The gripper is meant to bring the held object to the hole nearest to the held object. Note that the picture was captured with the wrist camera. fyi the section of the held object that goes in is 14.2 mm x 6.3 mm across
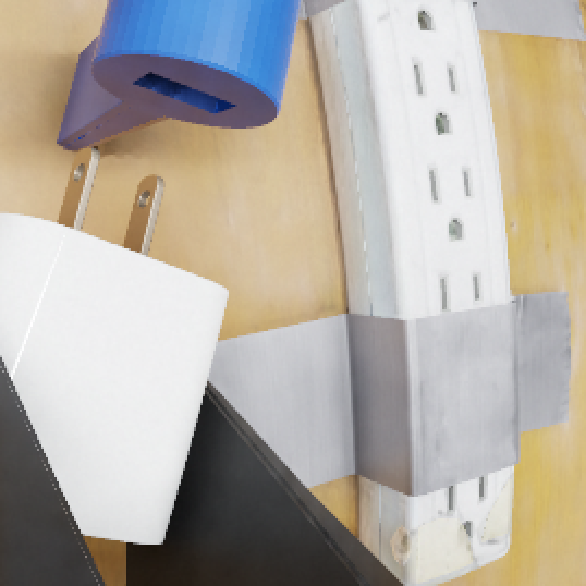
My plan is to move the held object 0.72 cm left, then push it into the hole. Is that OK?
Not yet. That move goes the wrong way. Tilt the held object's back end 4° farther from the camera, pivoting on its leading end. Turn it 10° counterclockwise, as seen from its back end. Shift the held object 0.72 cm right. Then guide it straight in.
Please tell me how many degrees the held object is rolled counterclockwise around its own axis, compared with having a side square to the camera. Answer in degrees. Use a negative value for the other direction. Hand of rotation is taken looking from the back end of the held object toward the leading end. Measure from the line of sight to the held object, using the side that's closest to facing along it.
-28
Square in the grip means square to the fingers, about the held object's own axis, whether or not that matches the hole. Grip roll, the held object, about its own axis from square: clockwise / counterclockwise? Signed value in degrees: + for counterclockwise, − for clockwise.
5
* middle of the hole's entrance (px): (184, 94)
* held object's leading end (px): (122, 163)
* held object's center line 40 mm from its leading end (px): (59, 402)
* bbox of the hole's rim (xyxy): [131, 72, 237, 114]
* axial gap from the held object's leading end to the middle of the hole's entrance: 1.41 cm
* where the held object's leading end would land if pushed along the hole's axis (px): (141, 84)
